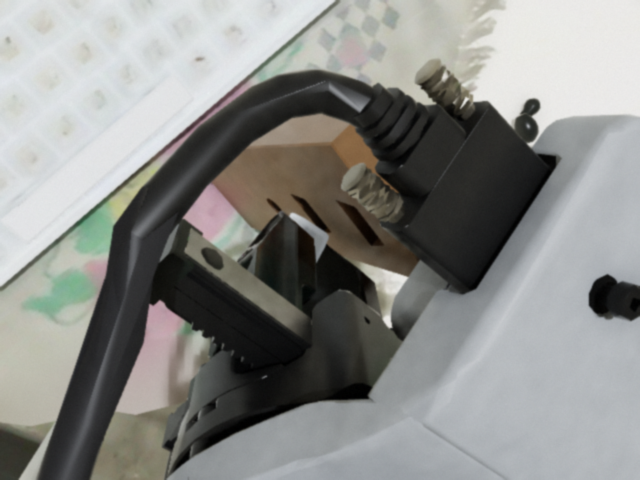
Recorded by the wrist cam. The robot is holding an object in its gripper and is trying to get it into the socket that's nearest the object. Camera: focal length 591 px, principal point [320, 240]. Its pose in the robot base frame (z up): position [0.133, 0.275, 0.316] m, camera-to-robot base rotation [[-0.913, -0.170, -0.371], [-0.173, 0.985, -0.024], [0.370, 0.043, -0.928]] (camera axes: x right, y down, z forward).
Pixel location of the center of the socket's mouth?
[312, 214]
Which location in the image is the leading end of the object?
[313, 222]
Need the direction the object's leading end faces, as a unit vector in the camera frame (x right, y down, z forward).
[0.41, -0.87, 0.26]
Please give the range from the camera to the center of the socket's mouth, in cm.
21.6 cm
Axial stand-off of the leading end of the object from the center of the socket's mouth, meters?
0.004 m
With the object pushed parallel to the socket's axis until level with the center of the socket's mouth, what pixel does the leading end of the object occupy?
[321, 214]
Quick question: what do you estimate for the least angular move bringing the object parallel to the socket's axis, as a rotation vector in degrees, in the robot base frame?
[-6, 4, -17]
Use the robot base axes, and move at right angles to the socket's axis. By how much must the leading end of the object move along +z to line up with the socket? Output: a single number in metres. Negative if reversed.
-0.010
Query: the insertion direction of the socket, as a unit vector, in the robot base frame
[-0.59, -0.80, 0.00]
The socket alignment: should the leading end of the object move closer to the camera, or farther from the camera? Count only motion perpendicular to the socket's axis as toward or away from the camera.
farther
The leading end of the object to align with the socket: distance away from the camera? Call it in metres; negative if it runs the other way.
0.010
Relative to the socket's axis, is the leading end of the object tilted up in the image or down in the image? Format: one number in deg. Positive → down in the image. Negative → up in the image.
-19
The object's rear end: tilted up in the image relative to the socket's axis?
no
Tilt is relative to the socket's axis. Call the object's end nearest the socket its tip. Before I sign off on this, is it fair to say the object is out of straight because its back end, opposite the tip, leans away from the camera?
No
